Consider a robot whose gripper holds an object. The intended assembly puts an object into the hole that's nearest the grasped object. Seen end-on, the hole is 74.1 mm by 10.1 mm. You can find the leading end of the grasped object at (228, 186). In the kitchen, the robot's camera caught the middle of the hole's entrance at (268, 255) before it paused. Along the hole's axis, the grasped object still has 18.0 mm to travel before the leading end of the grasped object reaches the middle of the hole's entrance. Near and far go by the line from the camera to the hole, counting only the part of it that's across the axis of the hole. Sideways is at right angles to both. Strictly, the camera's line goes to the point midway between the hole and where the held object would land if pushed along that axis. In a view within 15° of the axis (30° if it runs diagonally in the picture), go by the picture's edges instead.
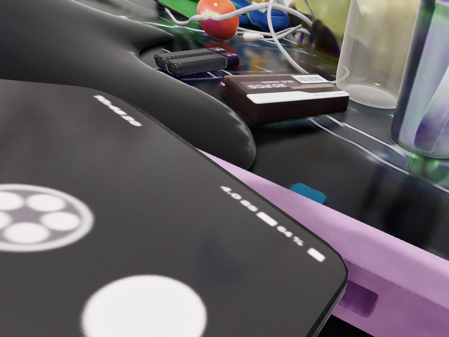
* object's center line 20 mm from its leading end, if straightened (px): (155, 207)

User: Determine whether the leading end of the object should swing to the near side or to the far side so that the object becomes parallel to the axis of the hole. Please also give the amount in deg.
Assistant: 0.1° to the far side
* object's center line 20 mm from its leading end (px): (155, 207)
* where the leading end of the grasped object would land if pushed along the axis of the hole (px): (268, 175)

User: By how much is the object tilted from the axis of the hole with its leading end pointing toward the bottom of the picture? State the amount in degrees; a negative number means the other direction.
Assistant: -0.2

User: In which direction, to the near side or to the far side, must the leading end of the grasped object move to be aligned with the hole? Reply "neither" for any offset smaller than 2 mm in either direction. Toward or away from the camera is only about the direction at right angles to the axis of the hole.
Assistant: far side

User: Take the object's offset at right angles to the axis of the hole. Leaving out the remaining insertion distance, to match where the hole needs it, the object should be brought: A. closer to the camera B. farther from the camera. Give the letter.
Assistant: B

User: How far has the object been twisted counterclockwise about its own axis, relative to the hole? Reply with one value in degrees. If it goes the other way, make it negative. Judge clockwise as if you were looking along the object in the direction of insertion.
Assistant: -11.7

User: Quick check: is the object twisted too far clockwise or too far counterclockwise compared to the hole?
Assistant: clockwise
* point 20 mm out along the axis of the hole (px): (228, 284)

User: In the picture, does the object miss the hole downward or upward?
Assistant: It misses upward in the picture.

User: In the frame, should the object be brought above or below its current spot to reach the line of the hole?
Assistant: Below
